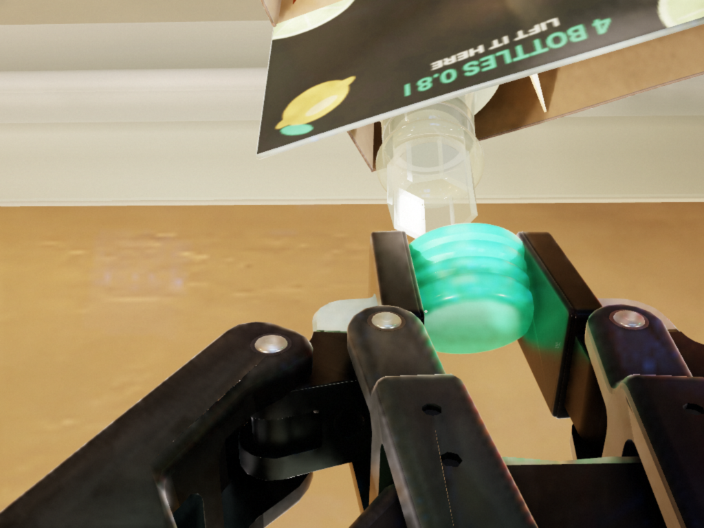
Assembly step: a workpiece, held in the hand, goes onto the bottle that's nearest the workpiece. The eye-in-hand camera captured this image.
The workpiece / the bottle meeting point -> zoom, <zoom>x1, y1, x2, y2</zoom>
<zoom>330, 120, 590, 380</zoom>
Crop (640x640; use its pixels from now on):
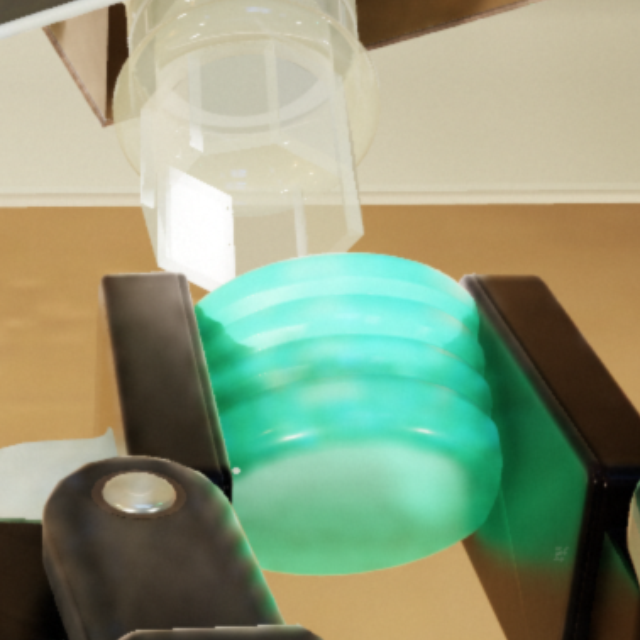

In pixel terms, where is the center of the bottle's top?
[252, 218]

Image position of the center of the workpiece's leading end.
[324, 334]

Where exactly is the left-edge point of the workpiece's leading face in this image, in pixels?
[170, 349]

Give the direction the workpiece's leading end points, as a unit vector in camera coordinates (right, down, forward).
[-0.03, -0.85, 0.53]

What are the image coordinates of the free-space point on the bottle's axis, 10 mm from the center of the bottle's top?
[257, 294]

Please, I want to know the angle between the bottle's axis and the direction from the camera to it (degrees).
42

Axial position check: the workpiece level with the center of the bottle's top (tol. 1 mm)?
no

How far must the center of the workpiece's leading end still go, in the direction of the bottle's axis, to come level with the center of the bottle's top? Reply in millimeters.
17 mm

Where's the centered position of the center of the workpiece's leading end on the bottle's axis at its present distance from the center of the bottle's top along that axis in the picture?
[260, 354]

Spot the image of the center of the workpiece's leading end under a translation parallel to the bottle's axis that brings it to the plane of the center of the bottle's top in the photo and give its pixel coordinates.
[312, 198]

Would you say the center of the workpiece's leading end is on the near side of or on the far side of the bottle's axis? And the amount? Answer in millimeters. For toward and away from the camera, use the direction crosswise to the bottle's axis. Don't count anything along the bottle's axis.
2 mm to the near side

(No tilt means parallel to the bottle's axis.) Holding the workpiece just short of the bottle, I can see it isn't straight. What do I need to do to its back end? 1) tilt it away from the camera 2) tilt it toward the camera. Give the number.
2

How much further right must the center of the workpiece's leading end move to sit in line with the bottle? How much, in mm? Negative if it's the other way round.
-5

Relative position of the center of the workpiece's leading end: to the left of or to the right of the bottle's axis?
right

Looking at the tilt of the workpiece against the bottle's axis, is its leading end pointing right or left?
left

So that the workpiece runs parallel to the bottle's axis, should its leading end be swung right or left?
right
